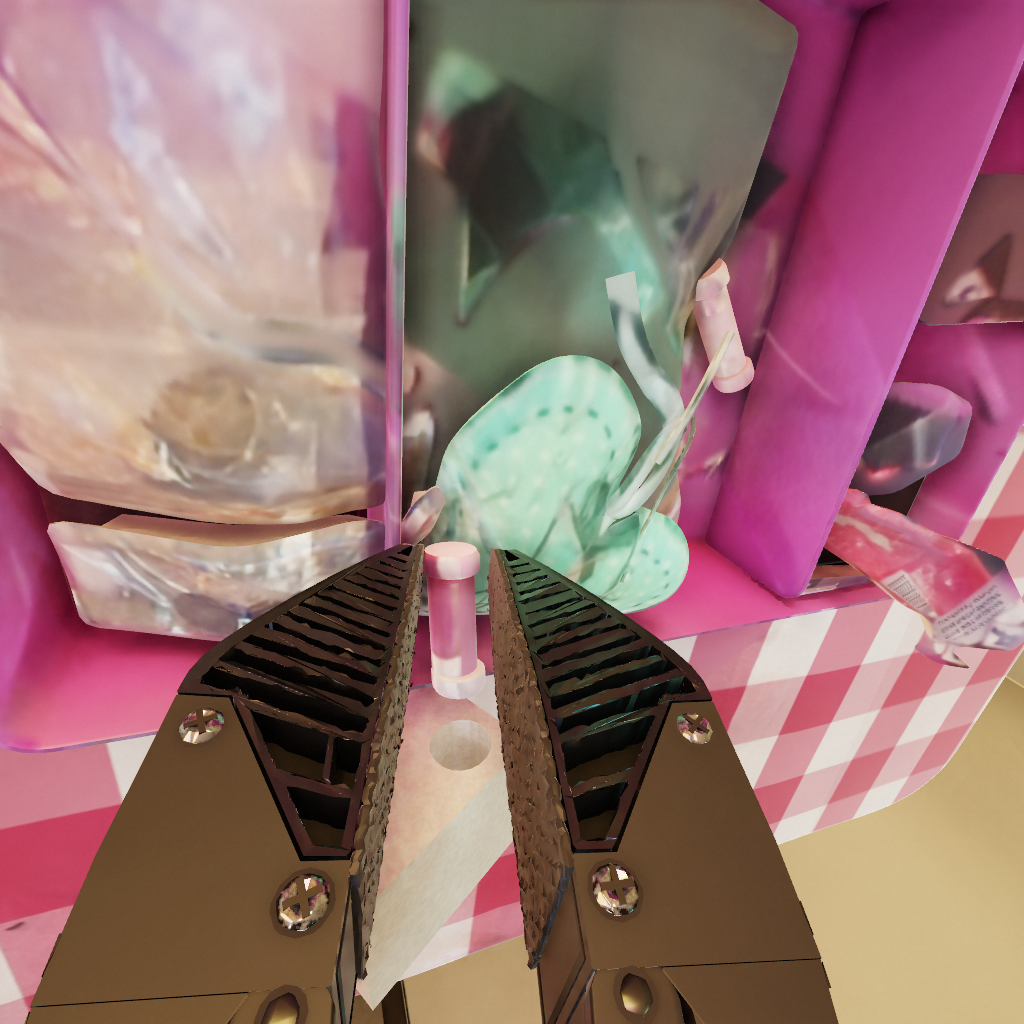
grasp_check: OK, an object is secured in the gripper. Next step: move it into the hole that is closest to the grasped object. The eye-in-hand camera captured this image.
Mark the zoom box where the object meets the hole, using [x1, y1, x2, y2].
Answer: [340, 490, 700, 850]
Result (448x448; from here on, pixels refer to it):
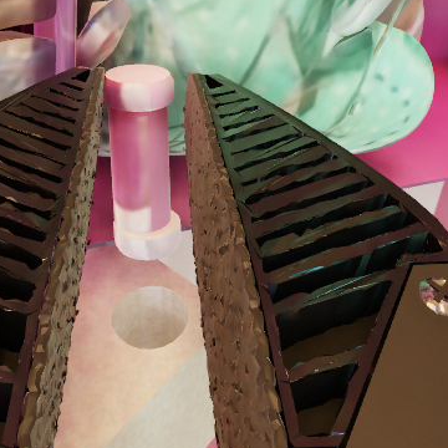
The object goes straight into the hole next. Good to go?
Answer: No. Swing the object's back end 14 deg to the near side, pivoting on its leading end. Then slide it straight in.
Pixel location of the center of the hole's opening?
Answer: [150, 315]
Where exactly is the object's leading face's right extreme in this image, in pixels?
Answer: [181, 241]
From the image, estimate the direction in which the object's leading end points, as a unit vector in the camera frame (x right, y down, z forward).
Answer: [-0.02, 0.97, 0.23]
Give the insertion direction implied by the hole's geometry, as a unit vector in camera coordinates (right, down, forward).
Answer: [-0.02, 0.89, 0.46]
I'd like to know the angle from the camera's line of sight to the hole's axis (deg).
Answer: 39 deg
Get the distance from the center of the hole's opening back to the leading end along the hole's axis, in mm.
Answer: 19.5 mm
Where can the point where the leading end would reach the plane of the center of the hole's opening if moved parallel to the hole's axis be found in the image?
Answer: [150, 314]
